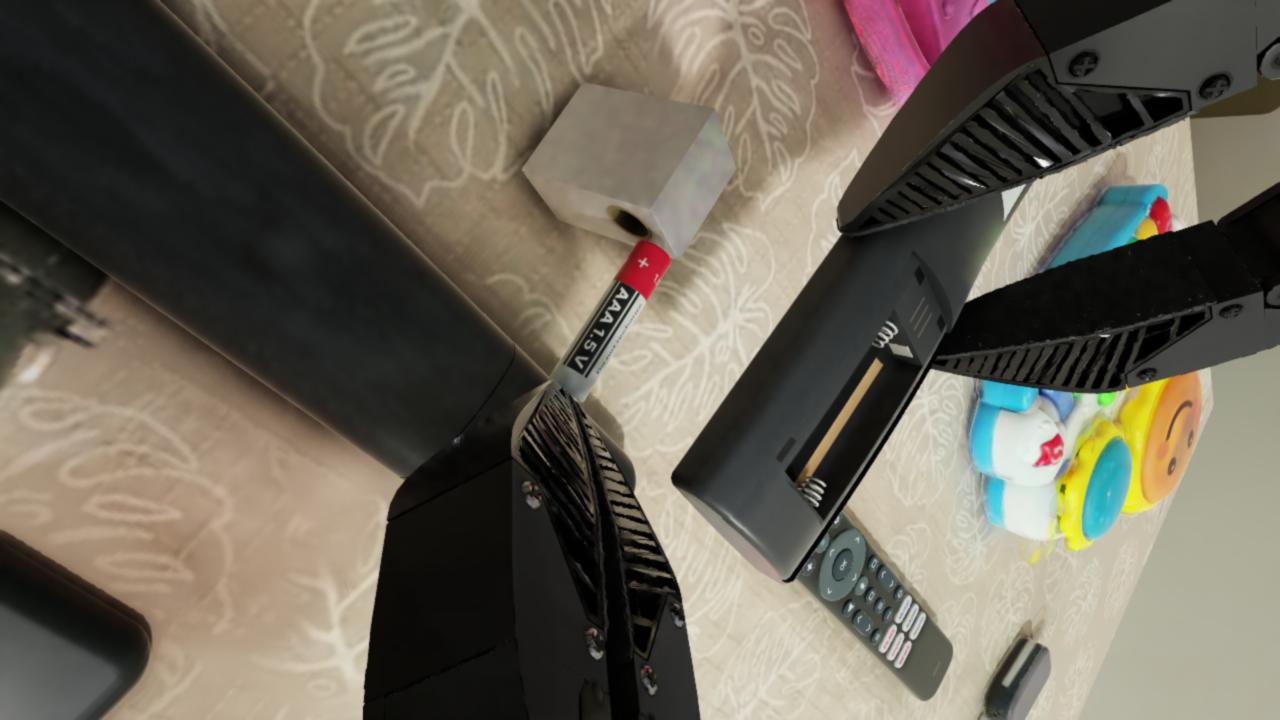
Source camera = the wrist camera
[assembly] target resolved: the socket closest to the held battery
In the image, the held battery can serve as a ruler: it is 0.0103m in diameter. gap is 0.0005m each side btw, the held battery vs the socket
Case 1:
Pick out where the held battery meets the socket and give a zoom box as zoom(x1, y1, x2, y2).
zoom(560, 210, 740, 390)
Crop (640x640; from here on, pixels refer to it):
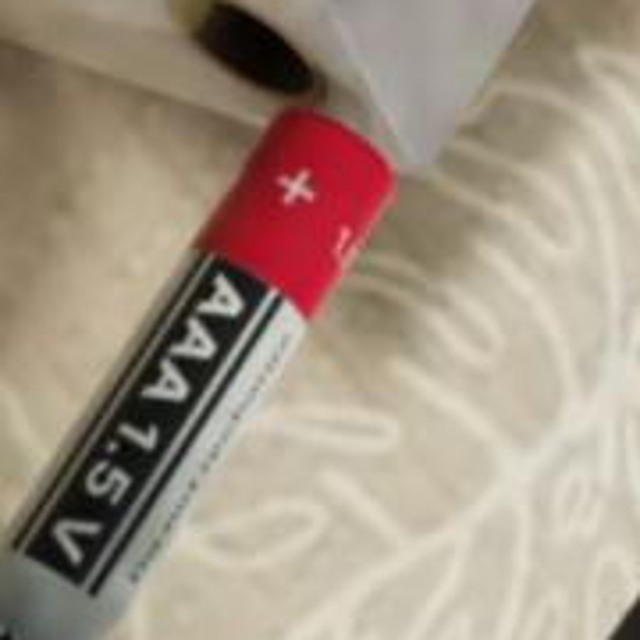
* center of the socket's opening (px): (246, 46)
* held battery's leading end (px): (344, 135)
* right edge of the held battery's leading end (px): (402, 173)
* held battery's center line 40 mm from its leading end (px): (49, 596)
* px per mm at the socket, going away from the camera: 5.1
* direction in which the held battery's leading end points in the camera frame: [0.51, -0.83, 0.22]
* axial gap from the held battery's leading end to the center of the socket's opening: 2.9 mm
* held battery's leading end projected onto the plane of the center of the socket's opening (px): (365, 103)

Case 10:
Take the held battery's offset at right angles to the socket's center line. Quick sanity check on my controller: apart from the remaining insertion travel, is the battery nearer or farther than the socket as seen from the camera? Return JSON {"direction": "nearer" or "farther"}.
{"direction": "nearer"}

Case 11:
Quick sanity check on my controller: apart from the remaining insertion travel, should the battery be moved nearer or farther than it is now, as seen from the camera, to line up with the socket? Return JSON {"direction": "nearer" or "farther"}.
{"direction": "farther"}

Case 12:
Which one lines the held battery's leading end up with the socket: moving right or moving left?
left

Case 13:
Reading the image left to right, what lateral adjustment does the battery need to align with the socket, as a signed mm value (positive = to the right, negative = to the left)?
-9.5 mm

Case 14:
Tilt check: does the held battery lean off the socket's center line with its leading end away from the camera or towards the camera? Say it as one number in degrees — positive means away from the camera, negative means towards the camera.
0
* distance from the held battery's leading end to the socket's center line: 10.1 mm
